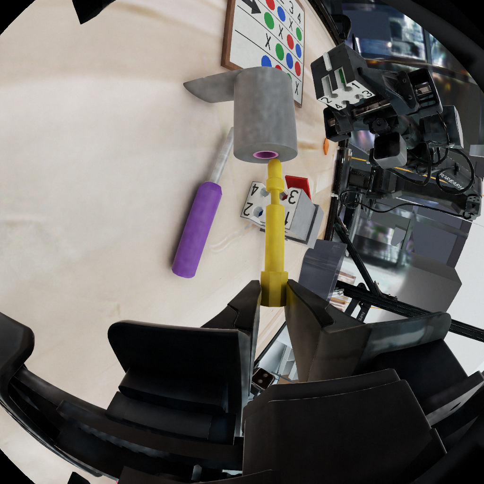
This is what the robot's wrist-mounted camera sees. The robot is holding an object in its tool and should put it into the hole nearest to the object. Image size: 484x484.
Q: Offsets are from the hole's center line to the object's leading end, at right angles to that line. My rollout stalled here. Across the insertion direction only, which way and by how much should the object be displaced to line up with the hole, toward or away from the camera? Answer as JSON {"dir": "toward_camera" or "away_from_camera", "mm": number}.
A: {"dir": "toward_camera", "mm": 3.3}
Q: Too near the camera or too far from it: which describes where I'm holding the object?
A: Too far from it.
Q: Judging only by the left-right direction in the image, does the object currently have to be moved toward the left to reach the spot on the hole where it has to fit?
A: Yes
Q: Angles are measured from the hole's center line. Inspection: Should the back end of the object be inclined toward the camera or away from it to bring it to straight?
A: The back end should be inclined 9° away from the camera.
